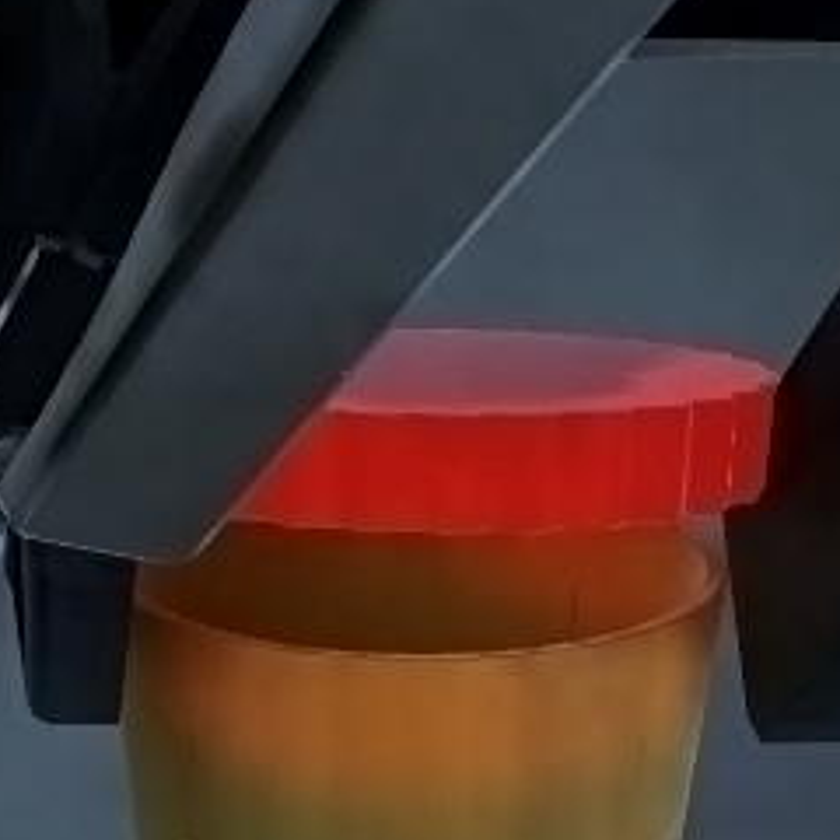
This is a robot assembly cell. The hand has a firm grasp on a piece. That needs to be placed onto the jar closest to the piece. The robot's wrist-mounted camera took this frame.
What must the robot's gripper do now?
Swing the piece's upper end 6 degrees toward the viewer, pivoting on its bottom. Move the piece 0.29 cm toward the viewer. Then guide it straight on.
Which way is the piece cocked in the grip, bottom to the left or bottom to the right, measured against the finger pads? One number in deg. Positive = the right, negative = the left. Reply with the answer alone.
2
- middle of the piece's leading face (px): (415, 470)
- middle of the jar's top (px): (408, 555)
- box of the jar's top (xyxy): [106, 473, 730, 659]
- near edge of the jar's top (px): (405, 660)
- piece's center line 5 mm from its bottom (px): (419, 402)
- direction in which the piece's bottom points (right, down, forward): [0.01, 0.95, 0.30]
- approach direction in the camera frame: [0.05, 0.92, 0.39]
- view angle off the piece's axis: 80 degrees
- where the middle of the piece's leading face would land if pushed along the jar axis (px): (413, 544)
